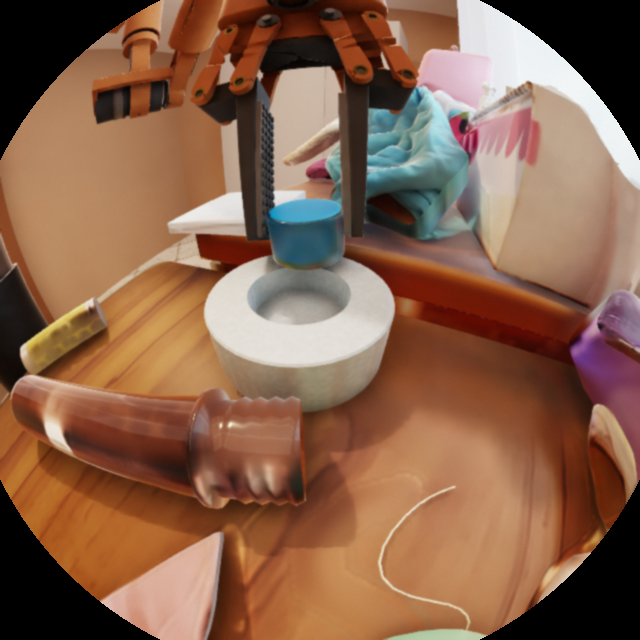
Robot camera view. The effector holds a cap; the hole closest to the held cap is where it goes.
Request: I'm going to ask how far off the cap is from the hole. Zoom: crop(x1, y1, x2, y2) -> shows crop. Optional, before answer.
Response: crop(190, 160, 390, 360)
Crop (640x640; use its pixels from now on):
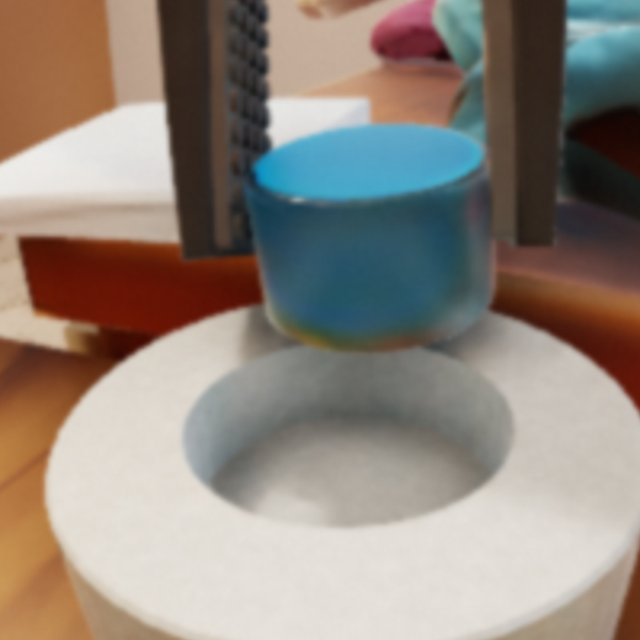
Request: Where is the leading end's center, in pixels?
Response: (379, 292)
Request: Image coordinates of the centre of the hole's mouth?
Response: (348, 417)
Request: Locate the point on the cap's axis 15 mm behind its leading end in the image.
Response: (371, 195)
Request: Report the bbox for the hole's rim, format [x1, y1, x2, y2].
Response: [183, 340, 514, 528]
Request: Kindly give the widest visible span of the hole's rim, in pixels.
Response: 332
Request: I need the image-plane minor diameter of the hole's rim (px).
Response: 188
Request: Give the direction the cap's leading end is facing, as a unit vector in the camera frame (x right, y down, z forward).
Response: [0.05, 0.70, 0.71]
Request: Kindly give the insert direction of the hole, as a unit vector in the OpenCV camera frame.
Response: [-0.02, 0.76, 0.65]
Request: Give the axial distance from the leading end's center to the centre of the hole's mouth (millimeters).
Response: 2.9
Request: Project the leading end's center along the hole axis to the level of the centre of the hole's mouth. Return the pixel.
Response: (379, 310)
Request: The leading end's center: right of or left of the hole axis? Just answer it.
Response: right
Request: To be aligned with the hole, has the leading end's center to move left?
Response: yes
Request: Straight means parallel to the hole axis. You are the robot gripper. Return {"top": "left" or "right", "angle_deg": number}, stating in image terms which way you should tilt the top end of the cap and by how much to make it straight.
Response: {"top": "right", "angle_deg": 4}
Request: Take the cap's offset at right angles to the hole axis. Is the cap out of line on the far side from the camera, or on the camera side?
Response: On the far side from the camera, 27.8 mm.
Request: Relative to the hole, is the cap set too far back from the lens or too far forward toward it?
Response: Too far back from the lens, 27.8 mm.
